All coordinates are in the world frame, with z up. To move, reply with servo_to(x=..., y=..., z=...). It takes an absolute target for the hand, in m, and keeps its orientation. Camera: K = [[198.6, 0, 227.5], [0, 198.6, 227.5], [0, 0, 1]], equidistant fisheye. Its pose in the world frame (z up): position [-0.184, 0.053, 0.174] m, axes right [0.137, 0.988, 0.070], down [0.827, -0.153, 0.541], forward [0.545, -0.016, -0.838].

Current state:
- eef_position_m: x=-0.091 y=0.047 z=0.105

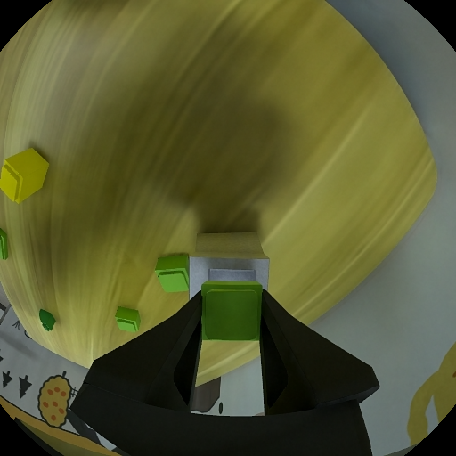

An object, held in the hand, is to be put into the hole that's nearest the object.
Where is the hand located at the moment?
x=-0.091 y=0.047 z=0.105

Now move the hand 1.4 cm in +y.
servo_to(x=-0.091, y=0.061, z=0.105)

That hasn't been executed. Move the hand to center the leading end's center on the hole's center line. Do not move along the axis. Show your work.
Now at x=-0.091 y=0.047 z=0.105
Move by x=-0.002 y=0.000 z=-0.001
x: -0.091 - 0.002 = -0.093
y: 0.047 + 0.000 = 0.047
z: 0.105 - 0.001 = 0.104
Answer: servo_to(x=-0.093, y=0.047, z=0.104)
